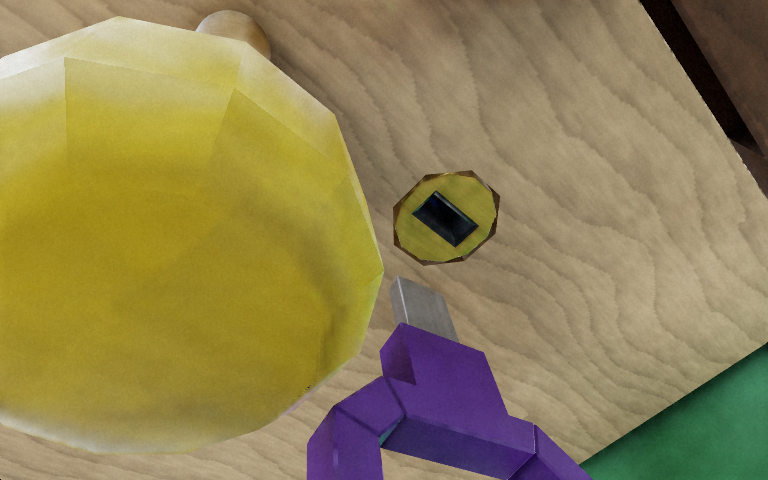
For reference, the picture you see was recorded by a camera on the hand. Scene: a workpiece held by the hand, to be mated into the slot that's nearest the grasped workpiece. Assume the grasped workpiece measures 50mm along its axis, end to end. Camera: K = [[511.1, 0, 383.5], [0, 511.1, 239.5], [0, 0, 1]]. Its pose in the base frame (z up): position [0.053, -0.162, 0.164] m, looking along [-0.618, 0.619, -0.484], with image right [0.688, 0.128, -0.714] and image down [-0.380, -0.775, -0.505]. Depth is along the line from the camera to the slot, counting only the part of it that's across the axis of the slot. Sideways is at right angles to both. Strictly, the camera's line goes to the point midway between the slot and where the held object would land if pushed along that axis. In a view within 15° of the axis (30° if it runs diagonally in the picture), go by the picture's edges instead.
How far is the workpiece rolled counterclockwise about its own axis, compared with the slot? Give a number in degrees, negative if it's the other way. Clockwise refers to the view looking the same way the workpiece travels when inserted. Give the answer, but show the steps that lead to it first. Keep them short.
Across its leading end, its midline runs from (392, 276) to (435, 293)
Matched to the slot, that would run from (396, 271) to (431, 297)
So it's rolled about 15° counterclockwise
Answer: 15
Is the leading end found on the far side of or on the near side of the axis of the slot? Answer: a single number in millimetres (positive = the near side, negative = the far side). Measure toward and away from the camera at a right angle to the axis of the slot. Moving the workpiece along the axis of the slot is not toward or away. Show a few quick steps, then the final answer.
Leading end at (414, 285), slot at (445, 220)
Gap along the axis ≈ 10.7 mm
Pushed straight in, it lands at (401, 247)
Its miss has a component of 7.6 px to the far side
Scale that way ≈ 4.47 px/mm
Offset = 7.6 / 4.47 = 1.7 mm
Answer: -1.7
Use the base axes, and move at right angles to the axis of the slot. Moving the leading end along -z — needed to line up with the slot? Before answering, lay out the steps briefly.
Move right ≈ 9.1 mm, along [0.83, 0.37, -0.43]
Move to the far side ≈ -1.7 mm, along [-0.40, -0.16, -0.90]
z: 9.1 × -0.43 + -1.7 × -0.9 = -2.4 mm
Answer: yes
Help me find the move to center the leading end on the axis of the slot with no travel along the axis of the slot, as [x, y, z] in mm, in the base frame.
[8.2, 3.6, -2.4]
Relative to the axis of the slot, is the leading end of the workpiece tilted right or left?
right
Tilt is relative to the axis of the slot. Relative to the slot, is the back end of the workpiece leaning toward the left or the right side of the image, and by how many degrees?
Toward the left side, 2 degrees
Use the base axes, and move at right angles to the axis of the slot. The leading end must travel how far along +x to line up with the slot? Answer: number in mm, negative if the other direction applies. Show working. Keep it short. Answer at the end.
Move right ≈ 9.1 mm, along [0.83, 0.37, -0.43]
Move to the far side ≈ -1.7 mm, along [-0.40, -0.16, -0.90]
x: 9.1 × 0.83 + -1.7 × -0.4 = 8.2 mm
Answer: 8.2
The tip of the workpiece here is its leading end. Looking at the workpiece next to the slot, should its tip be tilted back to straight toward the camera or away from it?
Its tip should be tilted back toward the camera.
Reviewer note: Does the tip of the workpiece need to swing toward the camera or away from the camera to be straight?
The tip needs to swing 4° toward the camera.
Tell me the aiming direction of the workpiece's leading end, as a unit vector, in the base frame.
[-0.40, 0.91, -0.06]
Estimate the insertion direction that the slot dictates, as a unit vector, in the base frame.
[-0.40, 0.92, 0.02]
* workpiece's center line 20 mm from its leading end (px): (439, 377)
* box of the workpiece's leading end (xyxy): [388, 270, 439, 298]
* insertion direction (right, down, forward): [-0.17, -0.57, 0.81]
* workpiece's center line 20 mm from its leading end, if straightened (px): (447, 381)
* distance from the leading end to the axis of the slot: 9.3 mm
